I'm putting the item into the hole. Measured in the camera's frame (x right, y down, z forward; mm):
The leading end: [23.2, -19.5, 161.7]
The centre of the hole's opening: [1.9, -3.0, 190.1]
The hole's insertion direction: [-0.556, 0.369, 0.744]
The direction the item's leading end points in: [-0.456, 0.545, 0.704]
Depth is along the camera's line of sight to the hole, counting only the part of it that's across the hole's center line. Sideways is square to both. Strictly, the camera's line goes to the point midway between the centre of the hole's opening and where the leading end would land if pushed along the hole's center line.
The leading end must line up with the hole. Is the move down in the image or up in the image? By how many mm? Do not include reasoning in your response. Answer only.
Down, 1.9 mm
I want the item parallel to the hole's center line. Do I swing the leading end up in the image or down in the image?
Up
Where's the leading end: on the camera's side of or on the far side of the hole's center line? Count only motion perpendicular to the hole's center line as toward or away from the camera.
Far side
